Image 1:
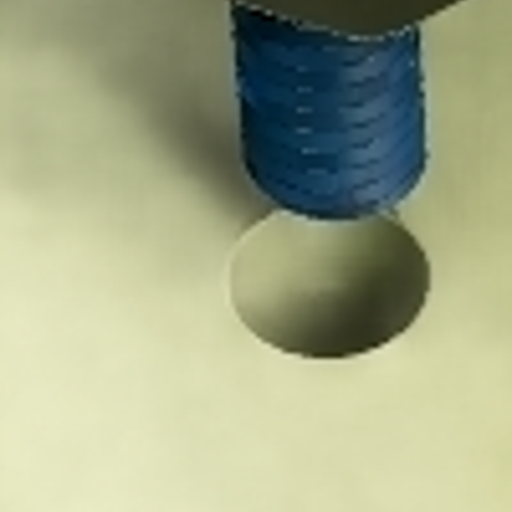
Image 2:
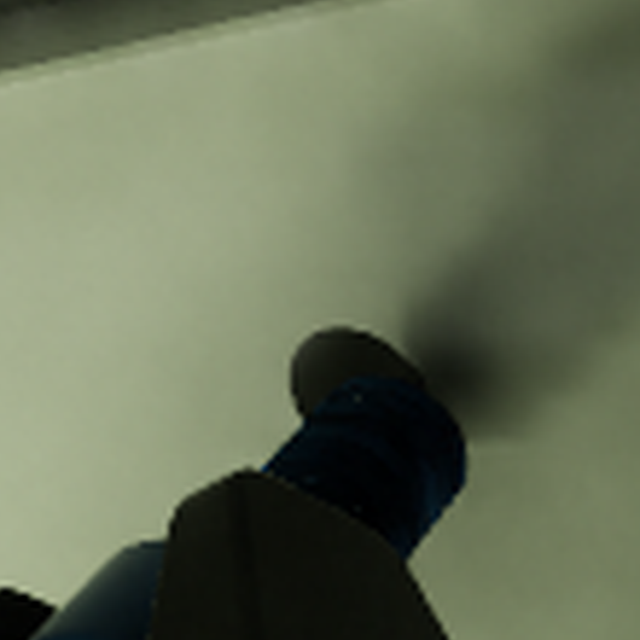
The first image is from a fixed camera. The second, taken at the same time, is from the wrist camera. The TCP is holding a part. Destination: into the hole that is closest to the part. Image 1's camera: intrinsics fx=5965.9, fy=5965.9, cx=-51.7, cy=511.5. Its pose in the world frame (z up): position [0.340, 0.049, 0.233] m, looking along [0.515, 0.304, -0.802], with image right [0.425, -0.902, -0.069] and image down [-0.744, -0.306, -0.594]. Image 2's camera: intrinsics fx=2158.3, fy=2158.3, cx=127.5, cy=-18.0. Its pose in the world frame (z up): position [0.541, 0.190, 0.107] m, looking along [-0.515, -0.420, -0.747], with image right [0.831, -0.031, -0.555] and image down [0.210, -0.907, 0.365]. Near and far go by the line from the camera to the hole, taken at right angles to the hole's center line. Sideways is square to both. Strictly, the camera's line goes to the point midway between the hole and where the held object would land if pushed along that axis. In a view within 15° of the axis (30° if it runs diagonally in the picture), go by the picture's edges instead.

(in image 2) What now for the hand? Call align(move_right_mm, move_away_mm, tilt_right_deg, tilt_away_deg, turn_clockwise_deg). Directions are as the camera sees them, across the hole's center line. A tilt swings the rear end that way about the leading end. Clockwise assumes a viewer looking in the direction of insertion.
align(-2.7, 3.1, -1, 5, 0)
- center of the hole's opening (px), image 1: (327, 277)
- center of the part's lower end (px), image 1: (335, 159)
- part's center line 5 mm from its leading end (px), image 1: (329, 82)
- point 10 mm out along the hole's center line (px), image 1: (323, 136)
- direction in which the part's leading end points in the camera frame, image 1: [0.10, 0.65, 0.75]
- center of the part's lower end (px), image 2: (395, 440)
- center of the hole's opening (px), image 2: (361, 403)
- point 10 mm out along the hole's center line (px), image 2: (268, 502)
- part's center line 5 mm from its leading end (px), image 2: (355, 489)
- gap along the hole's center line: 0.3 cm
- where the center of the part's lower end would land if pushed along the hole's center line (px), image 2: (425, 406)
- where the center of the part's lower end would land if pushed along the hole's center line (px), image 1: (336, 208)
